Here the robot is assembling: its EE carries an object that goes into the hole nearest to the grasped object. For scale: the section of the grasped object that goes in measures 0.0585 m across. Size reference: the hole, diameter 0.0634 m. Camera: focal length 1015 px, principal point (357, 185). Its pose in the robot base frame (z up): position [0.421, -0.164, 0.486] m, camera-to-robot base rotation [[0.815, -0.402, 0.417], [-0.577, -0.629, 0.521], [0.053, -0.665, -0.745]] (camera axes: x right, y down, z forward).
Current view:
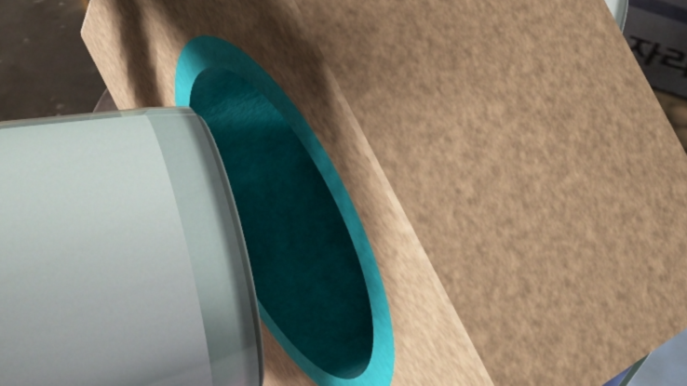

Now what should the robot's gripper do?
Tilt the object's tail end 13° down in the image and 9° closer to the camera, pivoting on its leading end. Shift the object 6.2 mm farther from the camera. Then slide it straight in.
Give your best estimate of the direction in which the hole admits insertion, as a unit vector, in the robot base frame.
[1.00, 0.00, 0.00]
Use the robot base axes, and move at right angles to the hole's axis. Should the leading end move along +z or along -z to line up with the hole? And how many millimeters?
-z, 4.9 mm
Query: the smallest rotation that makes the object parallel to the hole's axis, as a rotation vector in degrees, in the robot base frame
[0, -1, 16]
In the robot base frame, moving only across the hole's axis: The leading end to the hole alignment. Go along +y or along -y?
+y
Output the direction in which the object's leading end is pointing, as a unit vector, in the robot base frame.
[0.96, -0.27, -0.01]
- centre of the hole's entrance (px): (273, 226)
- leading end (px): (225, 252)
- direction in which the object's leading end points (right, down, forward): [0.94, -0.21, 0.27]
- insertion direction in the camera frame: [0.82, -0.40, 0.42]
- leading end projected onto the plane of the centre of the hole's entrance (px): (284, 223)
